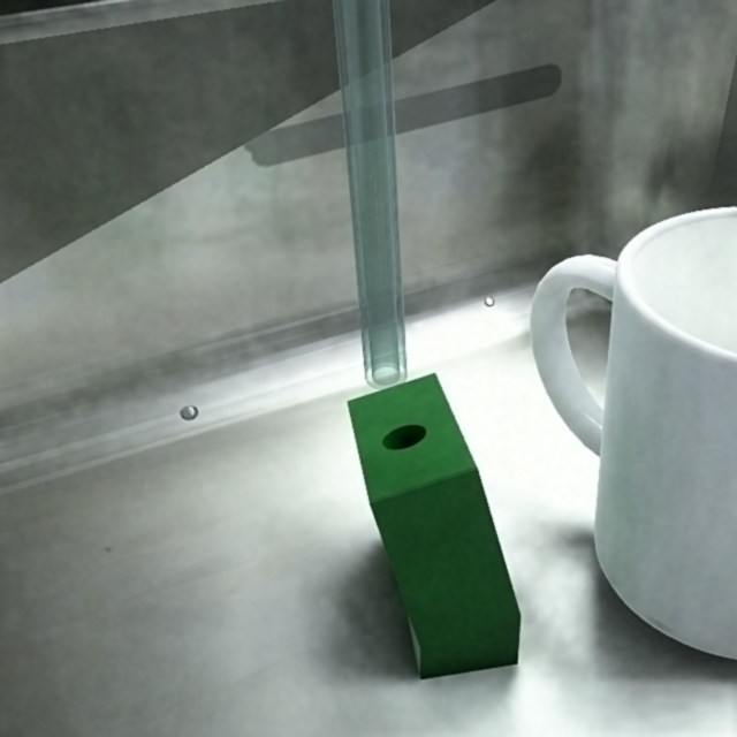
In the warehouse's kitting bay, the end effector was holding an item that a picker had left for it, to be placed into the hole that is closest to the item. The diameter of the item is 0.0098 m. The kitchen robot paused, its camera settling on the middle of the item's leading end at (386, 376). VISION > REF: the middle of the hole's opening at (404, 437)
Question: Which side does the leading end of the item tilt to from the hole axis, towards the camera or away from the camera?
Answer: away
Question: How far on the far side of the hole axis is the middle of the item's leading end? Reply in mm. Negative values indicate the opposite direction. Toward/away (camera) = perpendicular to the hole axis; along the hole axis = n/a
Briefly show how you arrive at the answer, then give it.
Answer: Leading end at (386, 376), hole at (404, 437)
Gap along the axis ≈ 18.8 mm
Pushed straight in, it lands at (407, 443)
Its miss has a component of 7.2 px towards the camera
Scale that way ≈ 1.95 px/mm
Offset = 7.2 / 1.95 = 3.7 mm
Final answer: -3.7
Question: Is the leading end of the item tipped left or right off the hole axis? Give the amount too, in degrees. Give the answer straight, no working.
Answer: left, 11°
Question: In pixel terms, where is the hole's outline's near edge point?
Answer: (407, 447)
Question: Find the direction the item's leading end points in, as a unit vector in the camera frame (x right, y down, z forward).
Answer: [0.06, 0.75, 0.65]
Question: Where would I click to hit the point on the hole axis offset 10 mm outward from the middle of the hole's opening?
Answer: (393, 402)
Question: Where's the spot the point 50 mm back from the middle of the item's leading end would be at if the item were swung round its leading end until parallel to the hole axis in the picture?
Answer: (320, 174)
